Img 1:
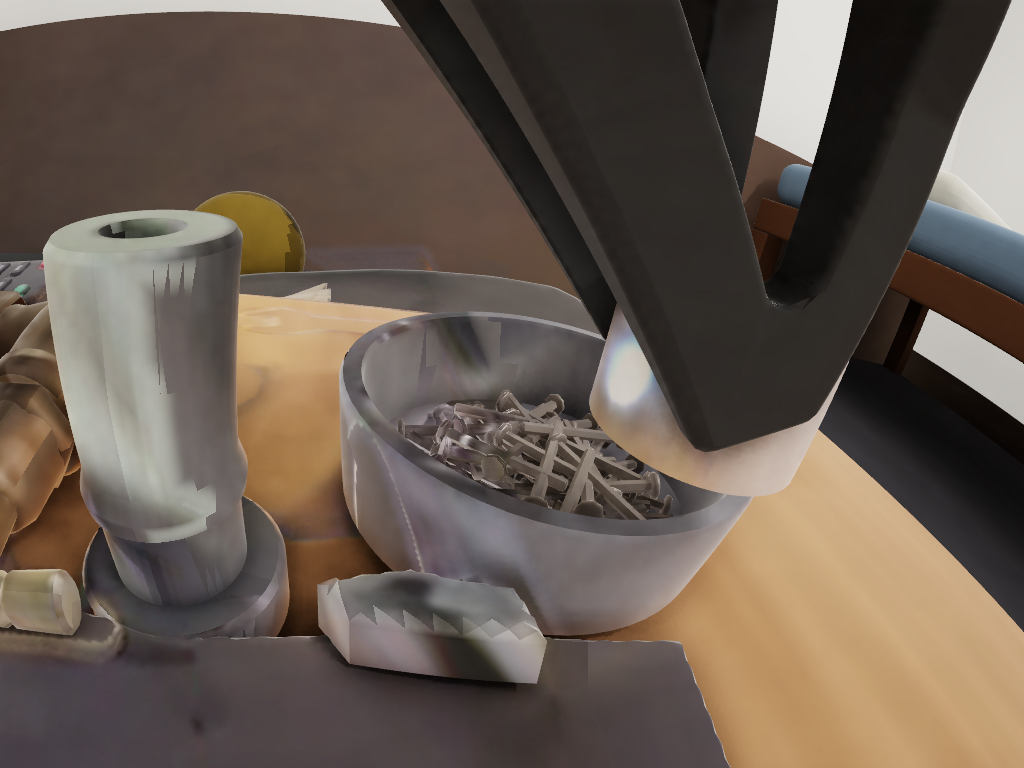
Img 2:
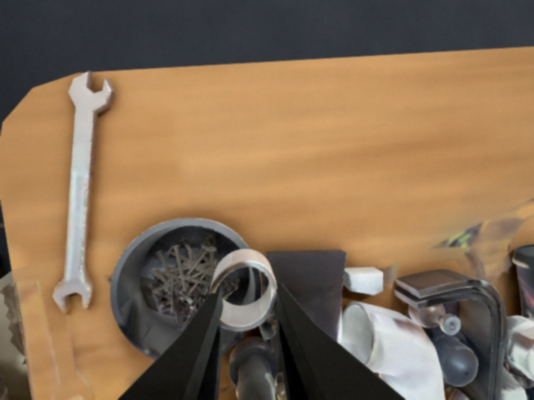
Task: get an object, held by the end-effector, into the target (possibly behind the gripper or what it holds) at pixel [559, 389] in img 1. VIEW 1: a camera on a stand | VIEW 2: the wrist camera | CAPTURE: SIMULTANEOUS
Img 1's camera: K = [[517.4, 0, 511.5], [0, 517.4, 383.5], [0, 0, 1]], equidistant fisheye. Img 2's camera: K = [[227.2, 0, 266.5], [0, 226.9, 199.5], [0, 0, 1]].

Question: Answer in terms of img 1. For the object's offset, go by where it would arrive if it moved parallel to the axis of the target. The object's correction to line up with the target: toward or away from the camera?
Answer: Away

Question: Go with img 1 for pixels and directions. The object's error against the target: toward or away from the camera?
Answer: Toward

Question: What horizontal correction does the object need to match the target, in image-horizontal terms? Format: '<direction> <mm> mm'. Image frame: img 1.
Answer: left 21.6 mm

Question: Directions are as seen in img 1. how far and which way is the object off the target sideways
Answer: 21.6 mm right

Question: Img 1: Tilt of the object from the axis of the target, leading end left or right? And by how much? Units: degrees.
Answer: right, 1.2 degrees
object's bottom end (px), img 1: (694, 430)
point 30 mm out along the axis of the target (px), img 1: (605, 225)
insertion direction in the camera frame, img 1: [-0.22, 0.88, 0.43]
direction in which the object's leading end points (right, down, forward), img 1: [-0.20, 0.88, 0.43]
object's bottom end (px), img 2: (243, 278)
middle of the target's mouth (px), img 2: (188, 292)
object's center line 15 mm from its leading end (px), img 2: (243, 292)
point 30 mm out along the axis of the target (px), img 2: (169, 326)
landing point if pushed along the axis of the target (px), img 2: (243, 271)
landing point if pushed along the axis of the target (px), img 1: (665, 492)

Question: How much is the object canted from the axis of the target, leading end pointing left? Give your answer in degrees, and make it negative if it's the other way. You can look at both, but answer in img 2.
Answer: 0.0
